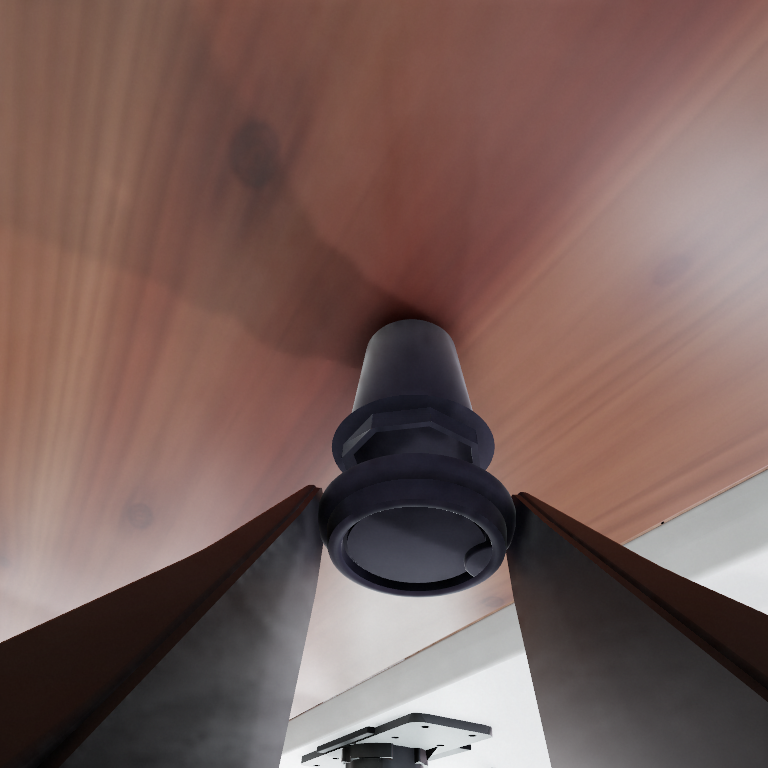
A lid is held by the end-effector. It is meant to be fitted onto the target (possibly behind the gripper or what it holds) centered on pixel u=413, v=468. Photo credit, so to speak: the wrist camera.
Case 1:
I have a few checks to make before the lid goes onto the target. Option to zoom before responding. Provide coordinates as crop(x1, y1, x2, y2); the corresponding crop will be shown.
crop(240, 350, 530, 640)
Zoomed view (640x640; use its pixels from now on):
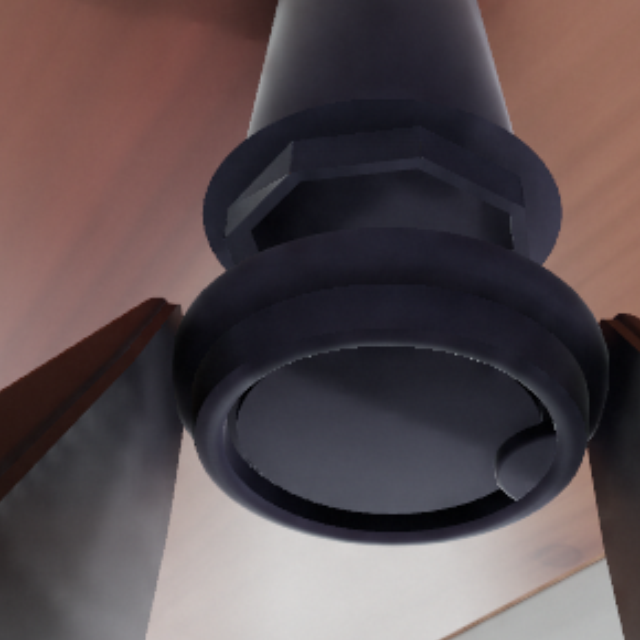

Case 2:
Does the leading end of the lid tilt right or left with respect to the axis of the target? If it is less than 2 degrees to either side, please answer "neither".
neither

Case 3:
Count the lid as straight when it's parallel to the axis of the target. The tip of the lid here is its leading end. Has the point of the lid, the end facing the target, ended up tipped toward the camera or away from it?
Away from it

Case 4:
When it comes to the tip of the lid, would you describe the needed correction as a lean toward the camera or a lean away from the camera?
Toward

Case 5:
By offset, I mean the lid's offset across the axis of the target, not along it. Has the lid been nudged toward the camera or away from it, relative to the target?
Toward it

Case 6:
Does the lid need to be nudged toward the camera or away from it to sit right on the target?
Away from it

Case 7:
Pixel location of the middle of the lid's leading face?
(387, 373)

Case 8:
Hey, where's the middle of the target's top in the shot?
(383, 262)

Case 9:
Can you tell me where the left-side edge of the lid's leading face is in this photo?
(173, 373)

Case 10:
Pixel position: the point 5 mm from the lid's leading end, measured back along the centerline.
(388, 426)

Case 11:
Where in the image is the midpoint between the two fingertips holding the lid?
(377, 341)

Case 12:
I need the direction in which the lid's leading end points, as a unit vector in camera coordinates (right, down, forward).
[0.04, -0.63, 0.78]

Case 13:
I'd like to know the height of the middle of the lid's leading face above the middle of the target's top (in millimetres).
15 mm

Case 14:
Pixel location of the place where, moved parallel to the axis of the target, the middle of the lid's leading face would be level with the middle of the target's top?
(384, 233)
